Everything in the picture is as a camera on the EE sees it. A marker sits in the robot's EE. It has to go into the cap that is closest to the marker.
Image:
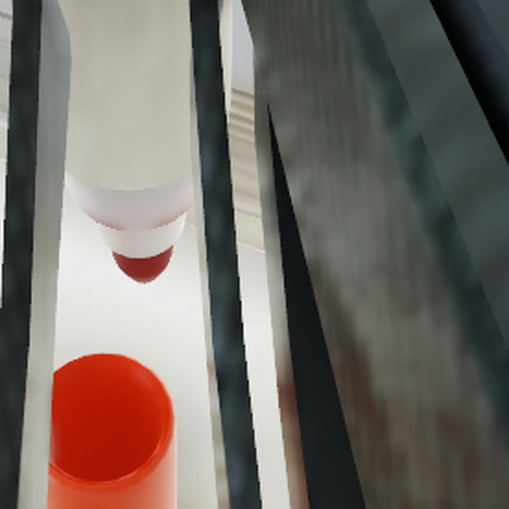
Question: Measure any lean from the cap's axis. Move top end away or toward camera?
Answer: away

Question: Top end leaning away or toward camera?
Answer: toward

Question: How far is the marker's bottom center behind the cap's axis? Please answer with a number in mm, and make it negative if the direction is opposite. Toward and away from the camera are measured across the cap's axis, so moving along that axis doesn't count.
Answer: 0

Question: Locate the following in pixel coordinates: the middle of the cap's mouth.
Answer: (100, 418)

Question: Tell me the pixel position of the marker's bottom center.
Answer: (144, 272)

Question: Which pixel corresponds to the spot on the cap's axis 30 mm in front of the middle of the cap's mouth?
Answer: (76, 193)

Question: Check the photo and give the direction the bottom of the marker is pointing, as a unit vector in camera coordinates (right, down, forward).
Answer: [0.01, 0.66, 0.75]

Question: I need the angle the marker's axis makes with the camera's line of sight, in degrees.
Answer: 26

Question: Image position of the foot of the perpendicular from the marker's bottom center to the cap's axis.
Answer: (84, 272)

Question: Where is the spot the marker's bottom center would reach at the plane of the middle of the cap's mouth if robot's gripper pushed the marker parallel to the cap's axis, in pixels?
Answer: (153, 419)
